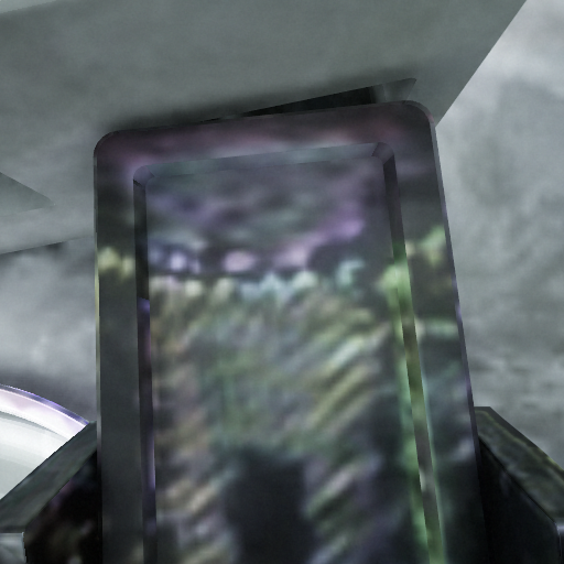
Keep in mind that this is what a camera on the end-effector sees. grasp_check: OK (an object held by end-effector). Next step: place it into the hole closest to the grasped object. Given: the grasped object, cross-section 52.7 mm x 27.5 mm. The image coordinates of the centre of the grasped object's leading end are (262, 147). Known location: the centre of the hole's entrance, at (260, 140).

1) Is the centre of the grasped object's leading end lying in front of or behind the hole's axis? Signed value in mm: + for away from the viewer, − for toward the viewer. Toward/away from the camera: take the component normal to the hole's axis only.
-7.3
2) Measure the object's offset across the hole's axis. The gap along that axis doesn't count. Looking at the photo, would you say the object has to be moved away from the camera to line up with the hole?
Yes
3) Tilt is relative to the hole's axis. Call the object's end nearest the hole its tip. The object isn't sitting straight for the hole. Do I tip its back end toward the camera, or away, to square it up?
Away
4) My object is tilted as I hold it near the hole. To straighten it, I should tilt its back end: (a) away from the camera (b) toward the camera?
a
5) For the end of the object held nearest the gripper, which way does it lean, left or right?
left
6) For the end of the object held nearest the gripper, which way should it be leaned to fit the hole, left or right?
right
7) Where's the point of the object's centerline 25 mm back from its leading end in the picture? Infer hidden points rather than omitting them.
(273, 286)
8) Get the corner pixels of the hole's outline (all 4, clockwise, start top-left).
(98, 142), (418, 76), (386, 138), (145, 187)
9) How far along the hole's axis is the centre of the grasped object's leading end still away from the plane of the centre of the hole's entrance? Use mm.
4.0 mm
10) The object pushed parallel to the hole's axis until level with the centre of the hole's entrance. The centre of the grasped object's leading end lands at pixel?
(258, 126)
